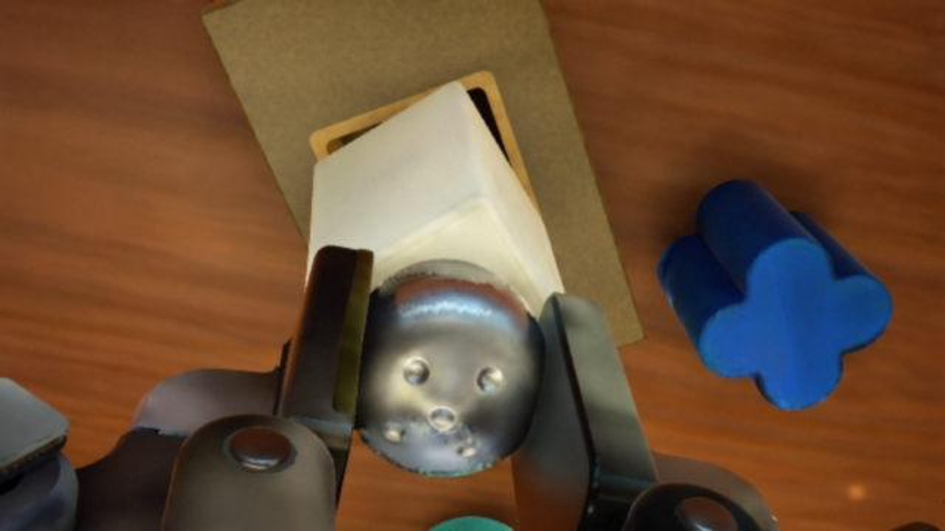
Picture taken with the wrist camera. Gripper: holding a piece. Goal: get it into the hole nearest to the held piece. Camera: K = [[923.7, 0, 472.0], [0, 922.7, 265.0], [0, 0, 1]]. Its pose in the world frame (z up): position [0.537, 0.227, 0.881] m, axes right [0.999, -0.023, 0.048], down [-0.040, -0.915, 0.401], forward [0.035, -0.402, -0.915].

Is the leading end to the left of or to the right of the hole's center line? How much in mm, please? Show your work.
Leading end at (431, 197), hole at (434, 196)
Gap along the axis ≈ 10.0 mm
Pushed straight in, it lands at (431, 180)
Its miss has a component of 2.4 px to the left
Scale that way ≈ 4.98 px/mm
Offset = 2.4 / 4.98 = 0.5 mm
=> left, 0.5 mm
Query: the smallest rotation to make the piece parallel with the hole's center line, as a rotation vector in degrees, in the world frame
[2, -1, 0]
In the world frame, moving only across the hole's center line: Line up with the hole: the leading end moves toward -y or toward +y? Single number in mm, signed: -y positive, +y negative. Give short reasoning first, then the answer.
Move to the right ≈ 0.5 mm, along [1.00, -0.01, 0.00]
Move further from the camera ≈ 3.3 mm, along [-0.01, -1.00, 0.00]
y: 0.5 × -0.01 + 3.3 × -1.0 = -3.3 mm
=> 3.3
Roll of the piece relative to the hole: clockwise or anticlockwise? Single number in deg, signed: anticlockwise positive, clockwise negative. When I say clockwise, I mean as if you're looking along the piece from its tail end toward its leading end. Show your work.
Across its leading end, its midline runs from (361, 238) to (504, 155)
Matched to the hole, that would run from (354, 225) to (510, 169)
So it's rolled about 11° anticlockwise
=> 11
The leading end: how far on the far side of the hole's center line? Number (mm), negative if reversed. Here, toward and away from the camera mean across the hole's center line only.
-3.3
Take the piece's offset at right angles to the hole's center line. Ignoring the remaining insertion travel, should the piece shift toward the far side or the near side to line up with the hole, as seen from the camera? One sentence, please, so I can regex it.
It should shift toward the far side.
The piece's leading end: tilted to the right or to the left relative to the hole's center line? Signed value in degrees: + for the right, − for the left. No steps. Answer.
-1
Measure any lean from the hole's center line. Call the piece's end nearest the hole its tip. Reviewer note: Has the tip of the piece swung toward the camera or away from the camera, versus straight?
The tip has swung 2° away from the camera.
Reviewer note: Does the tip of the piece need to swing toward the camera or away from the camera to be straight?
The tip needs to swing 2° toward the camera.
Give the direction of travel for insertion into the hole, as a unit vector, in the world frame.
[0.00, 0.00, -1.00]
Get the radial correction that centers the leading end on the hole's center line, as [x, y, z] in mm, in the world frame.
[0.4, -3.3, 0.0]
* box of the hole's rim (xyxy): [322, 84, 539, 297]
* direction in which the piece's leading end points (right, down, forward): [-0.06, -0.37, 0.93]
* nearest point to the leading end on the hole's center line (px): (434, 213)
